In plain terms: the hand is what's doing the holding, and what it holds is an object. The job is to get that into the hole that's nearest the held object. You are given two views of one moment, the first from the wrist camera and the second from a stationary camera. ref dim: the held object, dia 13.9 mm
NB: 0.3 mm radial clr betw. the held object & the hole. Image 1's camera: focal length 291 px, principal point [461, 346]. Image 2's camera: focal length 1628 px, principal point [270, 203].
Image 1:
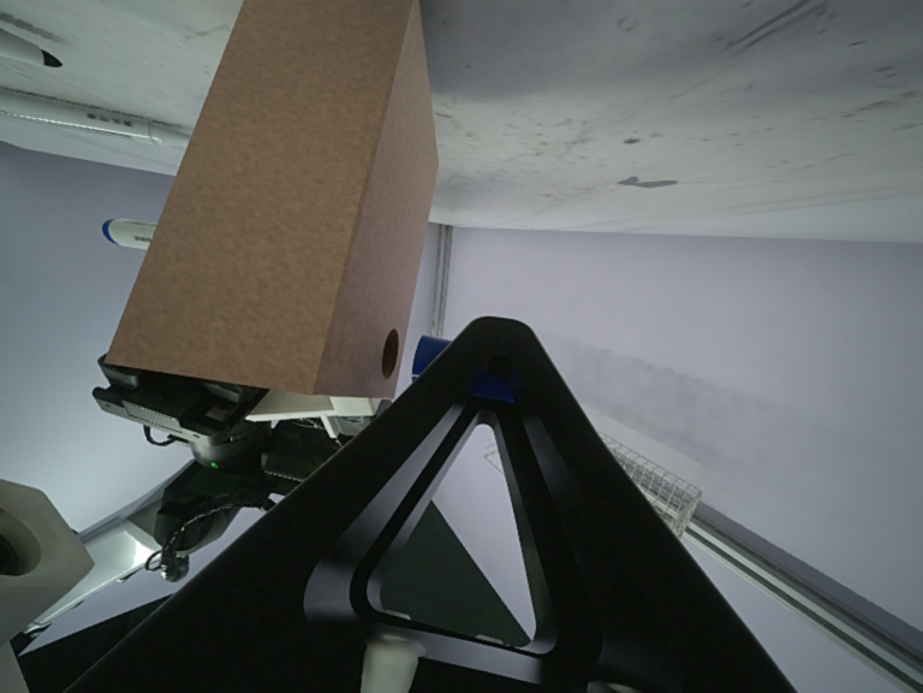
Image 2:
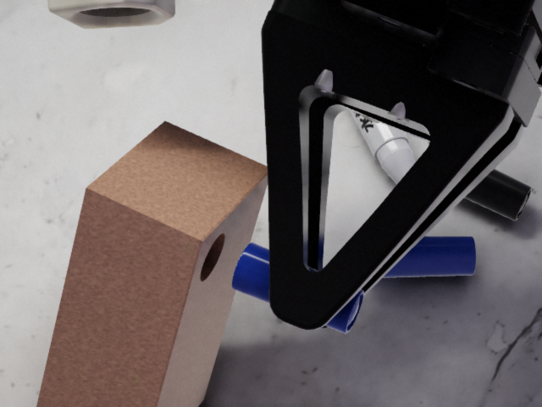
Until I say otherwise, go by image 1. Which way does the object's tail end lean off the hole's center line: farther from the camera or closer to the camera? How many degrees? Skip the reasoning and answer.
Closer, 0.1°
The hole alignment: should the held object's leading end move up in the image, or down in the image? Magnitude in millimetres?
Up, 0.3 mm
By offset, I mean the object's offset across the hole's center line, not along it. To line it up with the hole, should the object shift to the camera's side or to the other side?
the other side
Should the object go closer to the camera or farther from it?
Farther
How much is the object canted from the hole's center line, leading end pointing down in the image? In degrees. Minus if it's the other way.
-2.7
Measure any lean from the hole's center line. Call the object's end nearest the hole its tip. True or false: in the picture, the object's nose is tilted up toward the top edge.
True
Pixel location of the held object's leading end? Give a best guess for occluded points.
[418, 359]
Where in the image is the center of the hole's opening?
[390, 354]
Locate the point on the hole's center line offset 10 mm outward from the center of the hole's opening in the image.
[425, 359]
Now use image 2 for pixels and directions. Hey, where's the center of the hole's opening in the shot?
[212, 257]
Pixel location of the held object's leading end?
[242, 265]
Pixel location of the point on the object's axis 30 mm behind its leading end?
[341, 306]
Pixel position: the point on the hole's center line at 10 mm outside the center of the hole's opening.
[244, 272]
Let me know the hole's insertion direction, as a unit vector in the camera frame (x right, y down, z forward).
[-0.89, -0.40, 0.21]
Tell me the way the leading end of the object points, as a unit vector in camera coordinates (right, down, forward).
[-0.90, -0.36, 0.24]
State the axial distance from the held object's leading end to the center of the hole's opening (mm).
8.5 mm
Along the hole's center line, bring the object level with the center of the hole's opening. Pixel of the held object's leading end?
[215, 253]
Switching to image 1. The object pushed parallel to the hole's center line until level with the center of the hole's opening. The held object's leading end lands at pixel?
[388, 354]
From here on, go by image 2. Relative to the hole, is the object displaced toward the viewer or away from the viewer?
Away from the viewer
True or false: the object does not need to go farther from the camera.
True
